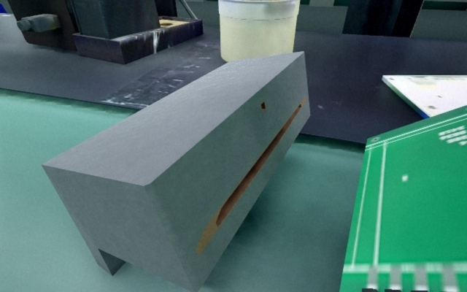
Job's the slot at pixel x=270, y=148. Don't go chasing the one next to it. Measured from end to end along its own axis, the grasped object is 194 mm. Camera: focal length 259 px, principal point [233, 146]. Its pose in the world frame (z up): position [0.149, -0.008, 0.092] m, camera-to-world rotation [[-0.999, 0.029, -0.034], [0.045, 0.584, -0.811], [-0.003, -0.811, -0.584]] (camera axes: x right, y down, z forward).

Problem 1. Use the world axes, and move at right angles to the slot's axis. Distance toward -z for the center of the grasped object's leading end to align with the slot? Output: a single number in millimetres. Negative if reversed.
-12.7

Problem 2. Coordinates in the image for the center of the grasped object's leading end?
[357, 201]

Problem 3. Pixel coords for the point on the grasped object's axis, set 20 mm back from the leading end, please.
[429, 188]

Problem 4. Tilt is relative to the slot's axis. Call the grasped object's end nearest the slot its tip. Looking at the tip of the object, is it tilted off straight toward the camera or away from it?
Away

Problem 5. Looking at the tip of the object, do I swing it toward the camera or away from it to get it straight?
Toward

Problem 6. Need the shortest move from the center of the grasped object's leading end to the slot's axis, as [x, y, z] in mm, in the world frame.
[-1.2, -8.6, 12.7]

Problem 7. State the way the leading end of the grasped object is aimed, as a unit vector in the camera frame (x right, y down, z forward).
[-0.68, 0.31, 0.66]

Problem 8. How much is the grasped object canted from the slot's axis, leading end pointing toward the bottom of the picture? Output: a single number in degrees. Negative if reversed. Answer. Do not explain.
20

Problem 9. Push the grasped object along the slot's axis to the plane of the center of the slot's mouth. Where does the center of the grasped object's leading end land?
[268, 187]

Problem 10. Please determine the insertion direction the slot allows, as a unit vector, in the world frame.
[0.83, -0.50, -0.26]

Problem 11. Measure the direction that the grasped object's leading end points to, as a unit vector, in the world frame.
[0.66, -0.38, -0.64]
